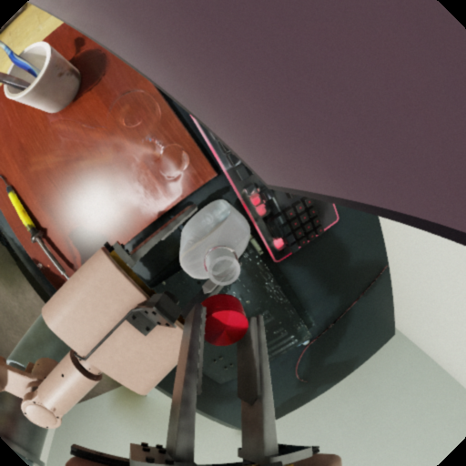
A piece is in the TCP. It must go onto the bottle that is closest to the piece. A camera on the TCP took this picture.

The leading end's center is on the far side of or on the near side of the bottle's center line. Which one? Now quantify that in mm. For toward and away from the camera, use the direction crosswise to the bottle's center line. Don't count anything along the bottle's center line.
far side, 14.2 mm

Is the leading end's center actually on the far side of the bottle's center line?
yes
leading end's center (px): (220, 312)
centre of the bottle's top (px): (224, 271)
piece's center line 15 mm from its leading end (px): (224, 326)
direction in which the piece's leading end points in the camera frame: [-0.20, -0.28, 0.94]
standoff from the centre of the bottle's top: 28.9 mm
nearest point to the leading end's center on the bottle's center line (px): (232, 290)
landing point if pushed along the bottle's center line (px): (214, 290)
